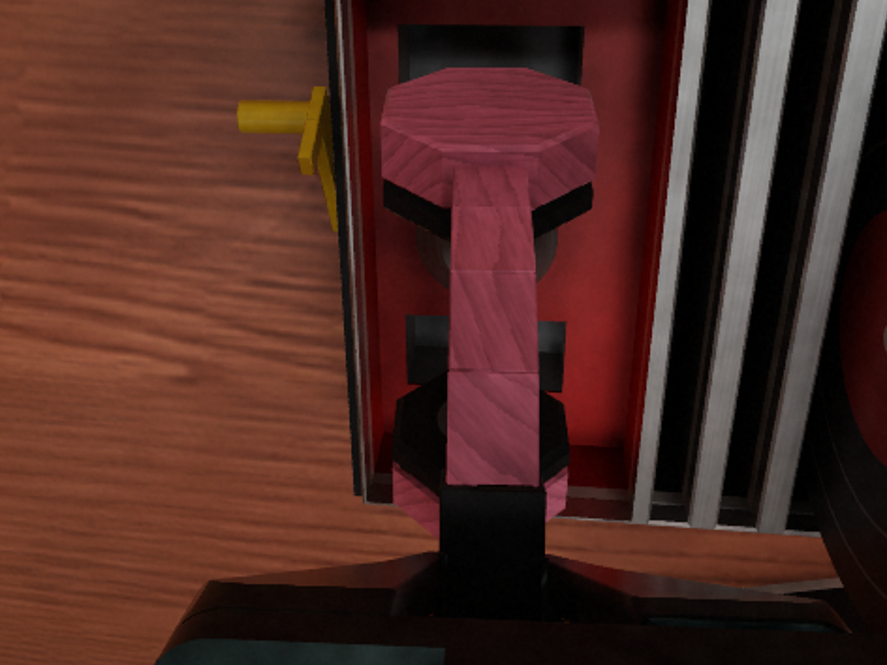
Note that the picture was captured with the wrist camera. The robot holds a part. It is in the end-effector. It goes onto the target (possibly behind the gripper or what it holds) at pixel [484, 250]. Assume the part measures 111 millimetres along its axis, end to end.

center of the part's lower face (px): (482, 266)
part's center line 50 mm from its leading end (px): (484, 390)
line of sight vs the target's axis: 27°
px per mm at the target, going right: 3.8
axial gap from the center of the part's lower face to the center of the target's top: 6 mm
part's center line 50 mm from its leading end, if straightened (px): (468, 377)
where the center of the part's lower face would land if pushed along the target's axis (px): (483, 256)
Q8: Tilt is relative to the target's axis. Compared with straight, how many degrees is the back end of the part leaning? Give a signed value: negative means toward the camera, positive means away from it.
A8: +3°
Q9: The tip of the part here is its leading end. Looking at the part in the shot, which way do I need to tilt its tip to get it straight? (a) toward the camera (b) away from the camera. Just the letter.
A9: b
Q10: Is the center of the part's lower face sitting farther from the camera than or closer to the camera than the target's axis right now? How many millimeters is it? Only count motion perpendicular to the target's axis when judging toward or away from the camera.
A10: farther, 2 mm
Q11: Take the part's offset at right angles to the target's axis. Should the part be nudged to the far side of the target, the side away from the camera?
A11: No
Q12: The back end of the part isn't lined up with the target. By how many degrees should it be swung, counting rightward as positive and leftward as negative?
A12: -4°
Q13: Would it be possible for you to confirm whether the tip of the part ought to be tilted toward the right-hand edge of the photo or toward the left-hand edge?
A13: It ought to be tilted toward the right-hand edge.
